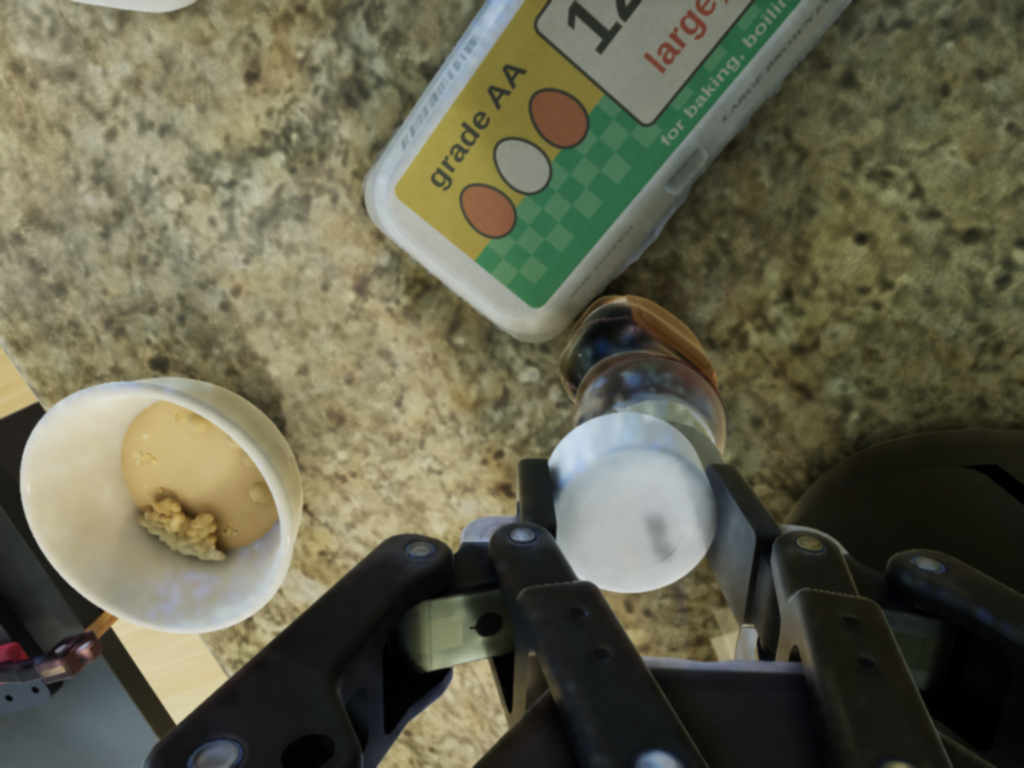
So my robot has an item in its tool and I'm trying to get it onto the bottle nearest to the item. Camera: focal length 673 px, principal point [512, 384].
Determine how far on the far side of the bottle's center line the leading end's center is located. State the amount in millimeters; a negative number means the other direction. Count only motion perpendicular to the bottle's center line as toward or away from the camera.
-7.9

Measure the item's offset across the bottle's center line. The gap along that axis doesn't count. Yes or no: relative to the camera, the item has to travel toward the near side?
No

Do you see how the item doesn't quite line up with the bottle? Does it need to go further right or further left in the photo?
It needs to go further right.

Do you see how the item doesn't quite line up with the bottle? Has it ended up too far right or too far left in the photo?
It's ended up too far left.

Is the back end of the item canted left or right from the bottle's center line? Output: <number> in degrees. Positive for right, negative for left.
4
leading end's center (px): [622, 486]
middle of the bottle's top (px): [660, 479]
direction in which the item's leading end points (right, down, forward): [0.03, -0.31, 0.95]

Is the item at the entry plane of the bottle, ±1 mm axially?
no
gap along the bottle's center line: 15.9 mm
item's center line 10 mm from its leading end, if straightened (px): [624, 505]
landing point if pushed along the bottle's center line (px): [619, 459]
